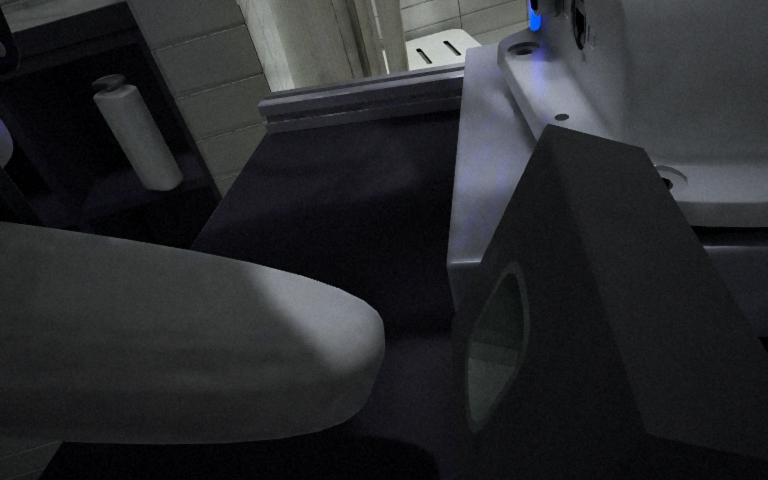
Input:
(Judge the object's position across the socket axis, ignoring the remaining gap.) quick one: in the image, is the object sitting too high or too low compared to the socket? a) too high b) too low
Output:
b
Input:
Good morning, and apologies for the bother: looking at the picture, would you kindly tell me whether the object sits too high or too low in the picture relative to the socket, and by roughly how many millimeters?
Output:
Too low, by 10.5 mm
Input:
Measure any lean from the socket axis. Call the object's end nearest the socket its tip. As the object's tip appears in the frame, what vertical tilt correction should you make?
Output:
Tip tilted down
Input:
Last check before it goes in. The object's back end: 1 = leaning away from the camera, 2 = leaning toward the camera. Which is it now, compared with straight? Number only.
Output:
2
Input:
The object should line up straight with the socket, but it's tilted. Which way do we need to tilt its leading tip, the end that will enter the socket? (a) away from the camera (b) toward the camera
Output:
b
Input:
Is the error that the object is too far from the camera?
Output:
Yes
